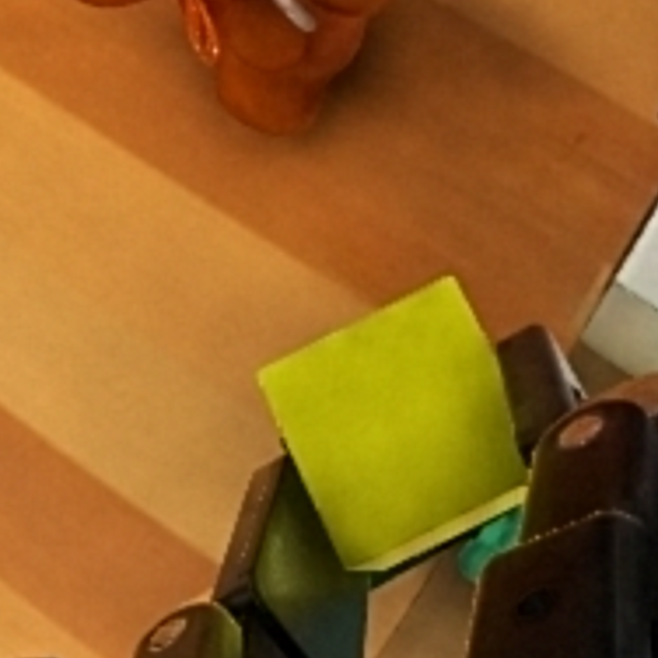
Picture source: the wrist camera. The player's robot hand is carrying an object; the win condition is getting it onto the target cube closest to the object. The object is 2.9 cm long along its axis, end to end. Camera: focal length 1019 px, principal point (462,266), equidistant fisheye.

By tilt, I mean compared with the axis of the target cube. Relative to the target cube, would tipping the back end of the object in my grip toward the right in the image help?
Yes
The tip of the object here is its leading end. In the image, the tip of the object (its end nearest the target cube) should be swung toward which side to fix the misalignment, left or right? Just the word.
left
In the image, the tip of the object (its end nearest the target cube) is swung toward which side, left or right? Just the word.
right
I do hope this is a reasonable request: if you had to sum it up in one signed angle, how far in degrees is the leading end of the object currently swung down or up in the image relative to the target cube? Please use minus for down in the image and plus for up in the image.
-7°
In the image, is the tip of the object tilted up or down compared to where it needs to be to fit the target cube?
down
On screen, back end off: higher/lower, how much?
Higher, 7°
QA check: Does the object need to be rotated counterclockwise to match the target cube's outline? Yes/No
Yes
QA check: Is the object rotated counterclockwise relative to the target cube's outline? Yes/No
No
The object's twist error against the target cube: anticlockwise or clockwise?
The twist error is clockwise.
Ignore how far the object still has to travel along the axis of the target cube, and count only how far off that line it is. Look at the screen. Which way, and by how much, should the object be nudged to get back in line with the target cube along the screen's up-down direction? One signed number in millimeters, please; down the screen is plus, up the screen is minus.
+4.2 mm
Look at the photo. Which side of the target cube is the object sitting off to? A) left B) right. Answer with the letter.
B
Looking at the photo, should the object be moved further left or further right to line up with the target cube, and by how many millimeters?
Further left, 4.6 mm
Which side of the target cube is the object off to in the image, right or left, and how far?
Right, 4.6 mm
